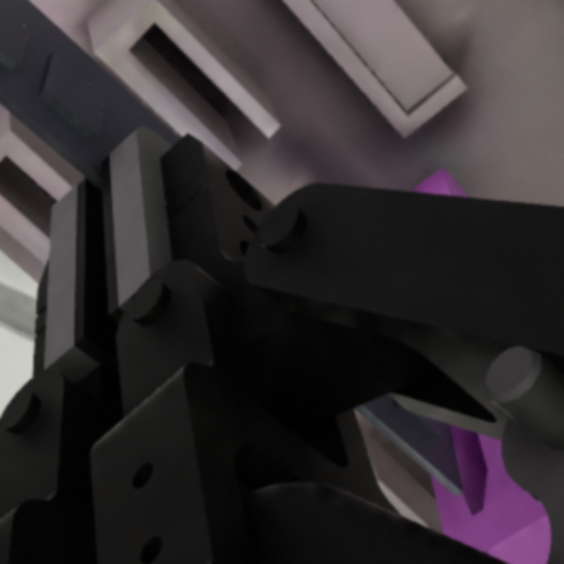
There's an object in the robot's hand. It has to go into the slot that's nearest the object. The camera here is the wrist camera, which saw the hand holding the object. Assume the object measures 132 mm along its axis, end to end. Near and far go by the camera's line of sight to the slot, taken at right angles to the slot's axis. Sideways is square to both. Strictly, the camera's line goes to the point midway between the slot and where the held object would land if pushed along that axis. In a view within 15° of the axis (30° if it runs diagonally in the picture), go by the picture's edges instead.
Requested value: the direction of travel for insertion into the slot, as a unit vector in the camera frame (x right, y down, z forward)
[0.63, 0.61, 0.48]
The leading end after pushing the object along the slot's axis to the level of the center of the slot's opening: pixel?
(466, 452)
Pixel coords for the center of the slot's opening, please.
(464, 445)
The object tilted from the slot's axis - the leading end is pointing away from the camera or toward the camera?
Toward
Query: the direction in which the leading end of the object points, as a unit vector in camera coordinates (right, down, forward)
[0.68, 0.59, 0.44]
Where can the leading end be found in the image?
(448, 434)
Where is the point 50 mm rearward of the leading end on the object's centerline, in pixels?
(232, 240)
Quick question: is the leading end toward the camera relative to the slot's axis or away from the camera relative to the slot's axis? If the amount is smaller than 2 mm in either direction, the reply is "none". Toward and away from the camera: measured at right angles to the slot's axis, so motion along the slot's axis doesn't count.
none
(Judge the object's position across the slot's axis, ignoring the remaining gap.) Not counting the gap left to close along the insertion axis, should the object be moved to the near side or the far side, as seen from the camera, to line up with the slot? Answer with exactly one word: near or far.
far
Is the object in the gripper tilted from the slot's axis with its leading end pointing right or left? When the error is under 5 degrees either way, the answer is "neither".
neither
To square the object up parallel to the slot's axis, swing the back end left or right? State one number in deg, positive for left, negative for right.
-3.0
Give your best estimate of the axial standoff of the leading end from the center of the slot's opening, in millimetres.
5 mm
